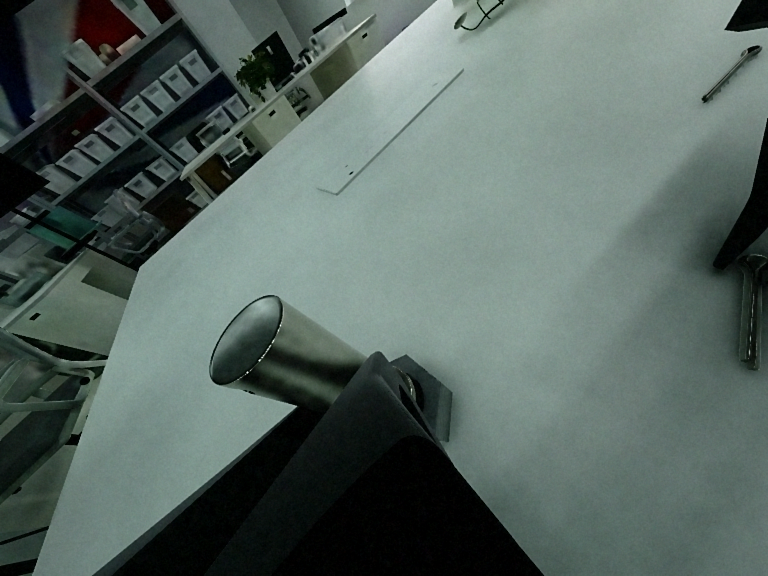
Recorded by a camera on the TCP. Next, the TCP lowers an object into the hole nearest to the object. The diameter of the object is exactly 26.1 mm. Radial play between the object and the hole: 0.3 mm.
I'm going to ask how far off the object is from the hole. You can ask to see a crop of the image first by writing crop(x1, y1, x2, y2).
crop(130, 210, 480, 560)
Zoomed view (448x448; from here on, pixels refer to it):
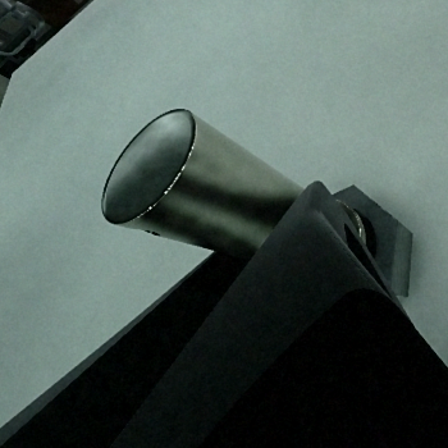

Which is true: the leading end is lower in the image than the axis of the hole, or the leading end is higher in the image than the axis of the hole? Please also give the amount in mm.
Lower, 1.6 mm

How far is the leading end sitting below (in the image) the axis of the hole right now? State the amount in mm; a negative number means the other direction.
1.6

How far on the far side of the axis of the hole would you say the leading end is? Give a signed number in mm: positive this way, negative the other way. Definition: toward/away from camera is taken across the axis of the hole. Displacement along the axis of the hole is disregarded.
-4.8

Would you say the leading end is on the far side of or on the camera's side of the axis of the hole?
Camera's side

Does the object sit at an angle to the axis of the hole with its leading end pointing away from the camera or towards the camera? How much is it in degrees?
Towards, 1°

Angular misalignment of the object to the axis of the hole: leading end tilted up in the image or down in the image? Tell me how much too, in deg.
Down, 1°

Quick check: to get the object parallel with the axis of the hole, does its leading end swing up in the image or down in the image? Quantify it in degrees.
Up, 1°
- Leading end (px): (327, 243)
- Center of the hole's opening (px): (342, 243)
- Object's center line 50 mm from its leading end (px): (210, 188)
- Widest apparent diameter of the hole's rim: 79 px
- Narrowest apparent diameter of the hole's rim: 65 px
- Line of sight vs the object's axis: 29°
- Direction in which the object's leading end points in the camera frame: [0.45, 0.55, 0.70]
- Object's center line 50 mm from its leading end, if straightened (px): (210, 196)
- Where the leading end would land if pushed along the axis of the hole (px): (352, 253)
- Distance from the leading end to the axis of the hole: 5.0 mm
